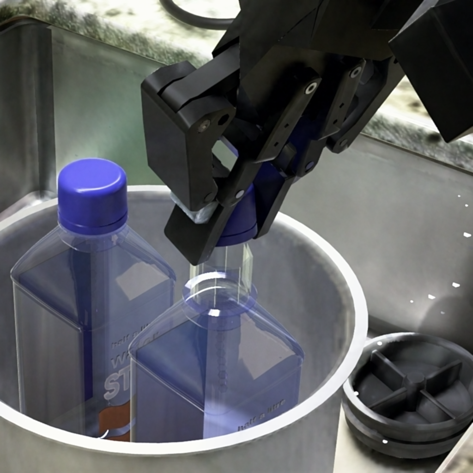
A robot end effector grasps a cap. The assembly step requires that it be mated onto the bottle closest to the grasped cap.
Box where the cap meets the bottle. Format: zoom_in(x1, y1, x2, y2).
zoom_in(150, 180, 290, 320)
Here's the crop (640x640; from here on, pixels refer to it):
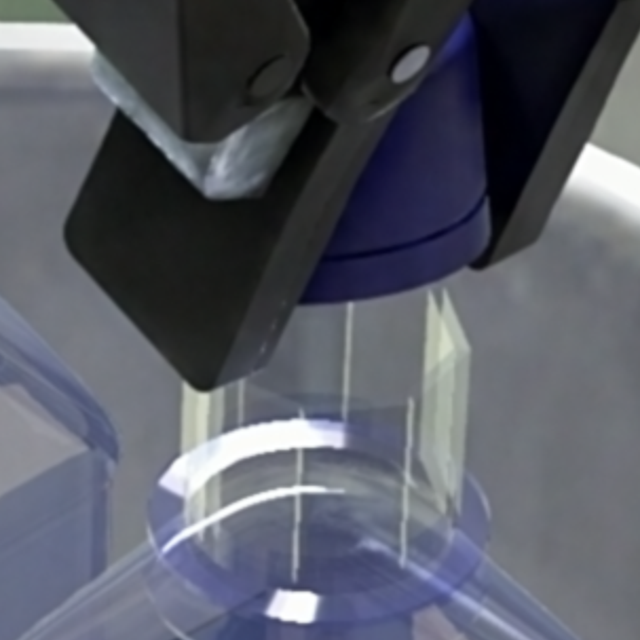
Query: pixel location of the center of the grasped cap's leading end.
[317, 241]
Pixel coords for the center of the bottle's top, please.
[327, 331]
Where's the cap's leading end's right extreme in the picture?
[489, 233]
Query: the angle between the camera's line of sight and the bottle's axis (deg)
54.2
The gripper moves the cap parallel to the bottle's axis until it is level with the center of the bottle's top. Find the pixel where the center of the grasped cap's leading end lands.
[314, 296]
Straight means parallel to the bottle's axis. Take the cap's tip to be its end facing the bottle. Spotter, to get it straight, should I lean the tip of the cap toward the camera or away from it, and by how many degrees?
Away from the camera, 14.0°
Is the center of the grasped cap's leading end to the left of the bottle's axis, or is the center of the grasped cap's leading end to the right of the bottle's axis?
left
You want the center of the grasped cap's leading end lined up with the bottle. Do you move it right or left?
right
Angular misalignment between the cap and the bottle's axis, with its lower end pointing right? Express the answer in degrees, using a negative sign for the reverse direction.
+5.9
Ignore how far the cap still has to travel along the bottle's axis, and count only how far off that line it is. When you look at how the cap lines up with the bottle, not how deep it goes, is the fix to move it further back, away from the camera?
No
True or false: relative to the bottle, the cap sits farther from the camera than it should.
True
